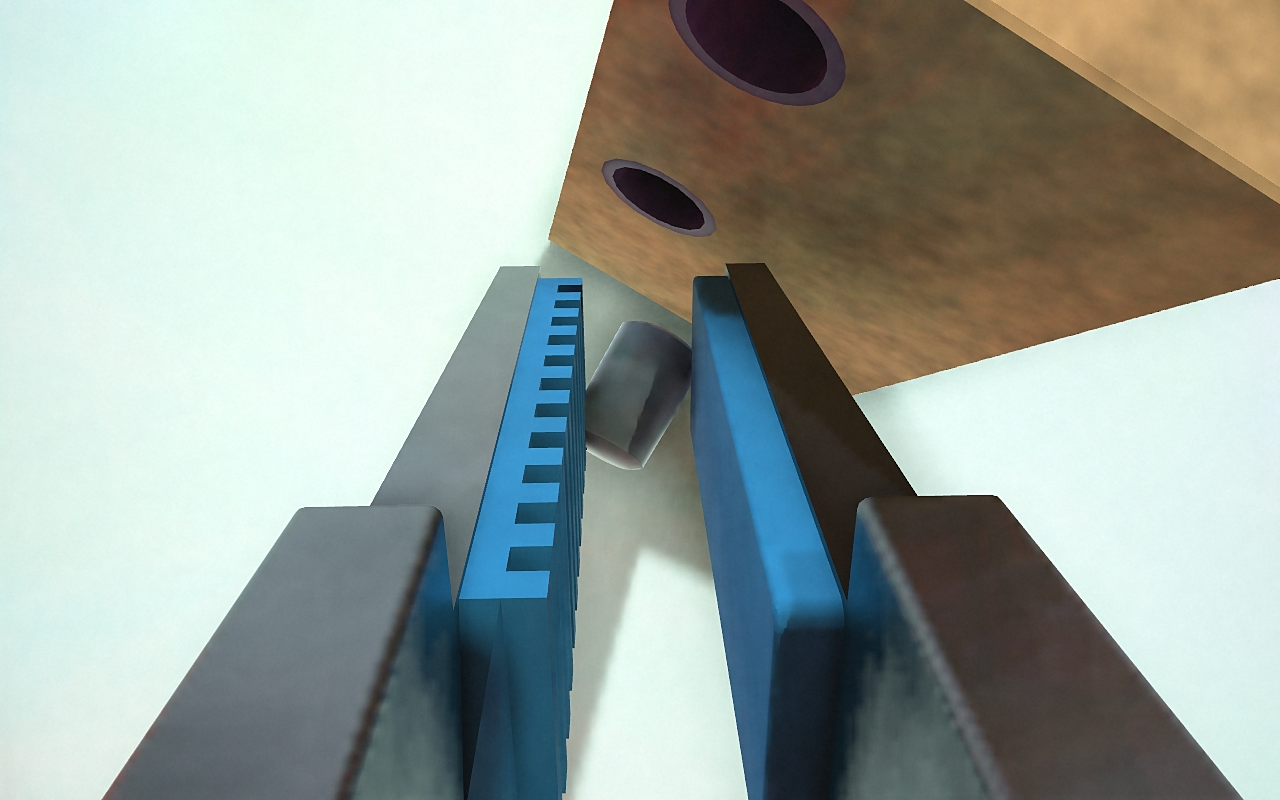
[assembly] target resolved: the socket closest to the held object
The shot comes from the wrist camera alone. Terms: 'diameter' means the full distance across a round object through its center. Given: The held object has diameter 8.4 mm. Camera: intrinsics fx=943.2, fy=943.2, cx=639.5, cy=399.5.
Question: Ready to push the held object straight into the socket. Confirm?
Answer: No. Swing the held object's rear end 4° away from the viewer, pivoting on its leading end. Move the held object 7 mm to the left and 2 mm toward the viewer. Then guide it straight in.

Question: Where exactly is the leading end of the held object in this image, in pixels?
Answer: x=663, y=340

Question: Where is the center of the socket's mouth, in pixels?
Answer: x=658, y=199

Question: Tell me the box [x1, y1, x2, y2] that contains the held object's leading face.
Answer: [623, 315, 703, 364]

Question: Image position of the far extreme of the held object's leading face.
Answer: x=655, y=351

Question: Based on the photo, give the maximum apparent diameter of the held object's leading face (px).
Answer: 89

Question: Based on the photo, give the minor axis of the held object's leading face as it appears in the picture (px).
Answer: 27

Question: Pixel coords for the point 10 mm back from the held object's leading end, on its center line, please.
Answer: x=614, y=431

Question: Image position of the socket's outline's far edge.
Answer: x=651, y=216

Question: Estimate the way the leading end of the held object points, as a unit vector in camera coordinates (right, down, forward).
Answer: [0.46, -0.85, 0.24]

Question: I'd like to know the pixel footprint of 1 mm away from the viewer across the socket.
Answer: 3.9

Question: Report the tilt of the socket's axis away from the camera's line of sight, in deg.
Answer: 69

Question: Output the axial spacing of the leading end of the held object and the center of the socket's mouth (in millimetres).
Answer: 11

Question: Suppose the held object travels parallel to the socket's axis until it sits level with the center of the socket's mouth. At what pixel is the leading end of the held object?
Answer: x=717, y=242

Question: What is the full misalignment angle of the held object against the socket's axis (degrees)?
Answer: 4
